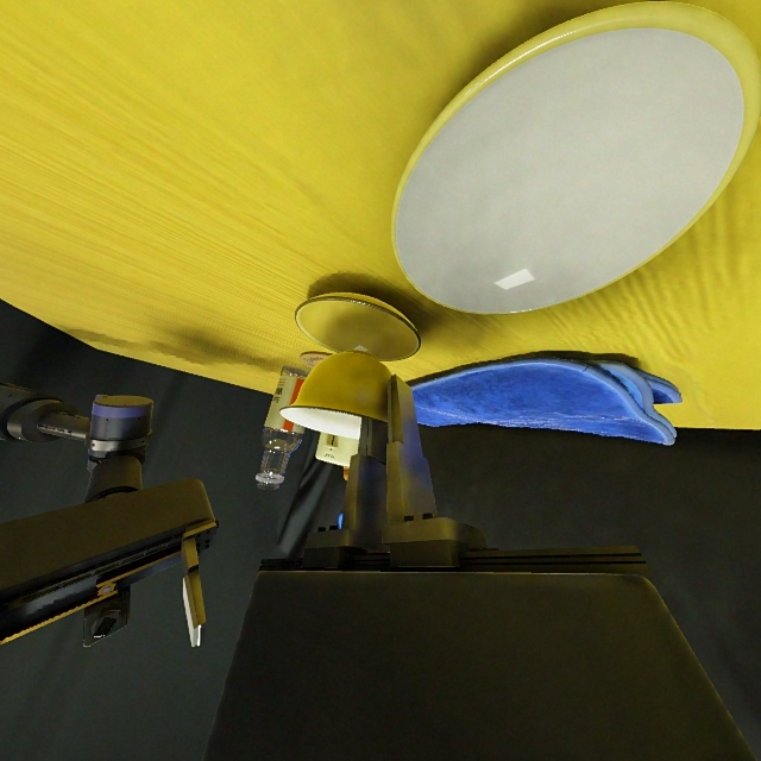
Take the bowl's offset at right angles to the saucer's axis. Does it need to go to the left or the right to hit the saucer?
left
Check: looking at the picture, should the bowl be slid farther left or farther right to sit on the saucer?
Farther left
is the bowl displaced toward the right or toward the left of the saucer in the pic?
toward the right
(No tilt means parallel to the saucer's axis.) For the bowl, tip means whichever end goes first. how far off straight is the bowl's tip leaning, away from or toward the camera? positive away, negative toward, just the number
+8°
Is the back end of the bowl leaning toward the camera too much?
Yes
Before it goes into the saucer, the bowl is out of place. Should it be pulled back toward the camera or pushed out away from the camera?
Pulled back
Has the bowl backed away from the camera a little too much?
Yes
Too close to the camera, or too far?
Too far.
